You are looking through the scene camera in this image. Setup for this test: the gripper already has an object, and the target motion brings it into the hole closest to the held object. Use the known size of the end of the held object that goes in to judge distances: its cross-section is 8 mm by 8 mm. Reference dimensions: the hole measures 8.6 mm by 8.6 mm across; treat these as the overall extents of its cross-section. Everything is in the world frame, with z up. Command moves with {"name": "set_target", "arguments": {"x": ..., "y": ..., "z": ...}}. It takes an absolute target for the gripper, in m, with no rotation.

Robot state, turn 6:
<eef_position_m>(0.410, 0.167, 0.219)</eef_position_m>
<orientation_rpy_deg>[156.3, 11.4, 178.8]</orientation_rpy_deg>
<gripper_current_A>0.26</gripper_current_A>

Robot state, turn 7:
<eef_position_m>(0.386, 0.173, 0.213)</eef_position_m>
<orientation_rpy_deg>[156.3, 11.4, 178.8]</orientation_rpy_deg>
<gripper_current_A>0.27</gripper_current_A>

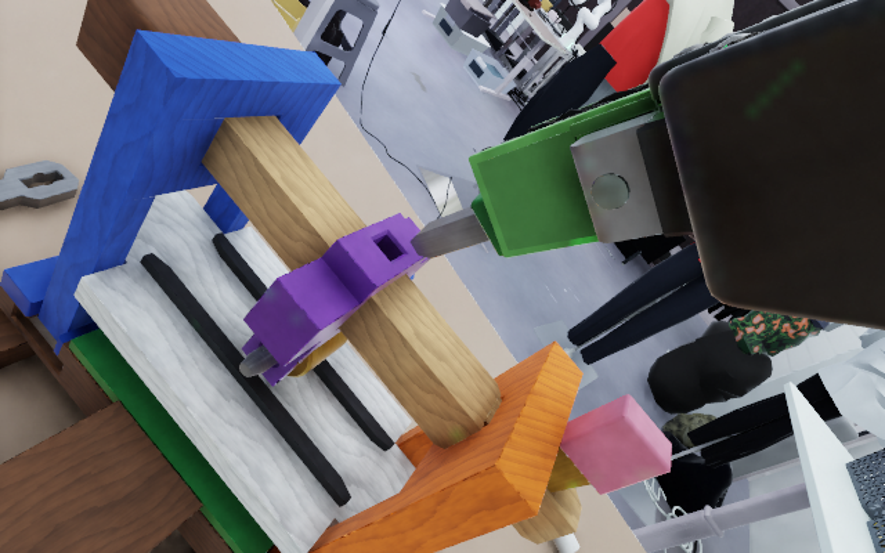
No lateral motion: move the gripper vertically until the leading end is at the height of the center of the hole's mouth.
{"name": "set_target", "arguments": {"x": 0.386, "y": 0.173, "z": 0.201}}

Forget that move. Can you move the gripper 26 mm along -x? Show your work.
Now at (0.386, 0.173, 0.213)
Move by (-0.026, 0.000, 0.000)
x: 0.386 - 0.026 = 0.360
y: 0.173 + 0.000 = 0.173
z: 0.213 + 0.000 = 0.213
Final answer: {"name": "set_target", "arguments": {"x": 0.360, "y": 0.173, "z": 0.213}}
